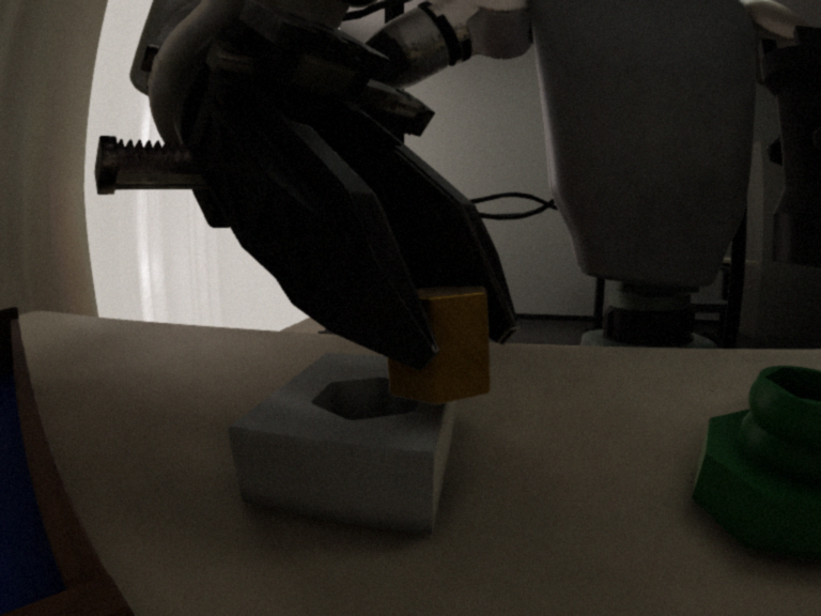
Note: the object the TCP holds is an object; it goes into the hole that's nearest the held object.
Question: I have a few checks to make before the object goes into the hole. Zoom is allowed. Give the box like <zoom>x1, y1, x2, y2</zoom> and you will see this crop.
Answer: <zoom>200, 220, 580, 600</zoom>
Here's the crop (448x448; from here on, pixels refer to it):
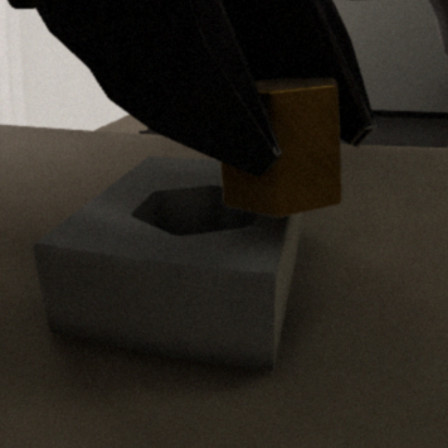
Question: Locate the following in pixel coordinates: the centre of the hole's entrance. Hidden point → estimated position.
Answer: (198, 207)
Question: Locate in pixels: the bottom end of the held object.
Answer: (285, 196)
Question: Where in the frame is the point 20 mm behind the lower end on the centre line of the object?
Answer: (278, 83)
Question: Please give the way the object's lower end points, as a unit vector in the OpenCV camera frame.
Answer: [0.07, 0.99, 0.12]
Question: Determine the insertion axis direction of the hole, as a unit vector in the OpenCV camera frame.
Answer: [0.00, 0.98, 0.18]
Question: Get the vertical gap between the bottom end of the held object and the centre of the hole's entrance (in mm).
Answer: 3 mm
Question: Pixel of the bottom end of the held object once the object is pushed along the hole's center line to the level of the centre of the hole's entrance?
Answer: (284, 214)
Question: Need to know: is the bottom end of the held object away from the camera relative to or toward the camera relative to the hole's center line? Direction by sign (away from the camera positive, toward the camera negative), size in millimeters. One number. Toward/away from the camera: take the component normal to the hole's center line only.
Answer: -3
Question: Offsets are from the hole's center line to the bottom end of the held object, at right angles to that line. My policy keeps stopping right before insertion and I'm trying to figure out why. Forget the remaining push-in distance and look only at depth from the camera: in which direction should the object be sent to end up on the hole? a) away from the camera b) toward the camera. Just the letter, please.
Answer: a
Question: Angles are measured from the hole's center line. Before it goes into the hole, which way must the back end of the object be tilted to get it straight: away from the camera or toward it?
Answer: The back end must be tilted 3° toward the camera.
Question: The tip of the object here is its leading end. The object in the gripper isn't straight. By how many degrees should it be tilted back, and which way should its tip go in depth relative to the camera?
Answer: 3°, tip away from the camera
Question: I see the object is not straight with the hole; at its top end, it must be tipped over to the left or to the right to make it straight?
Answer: It must be tipped to the right.
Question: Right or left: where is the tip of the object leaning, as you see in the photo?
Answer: right
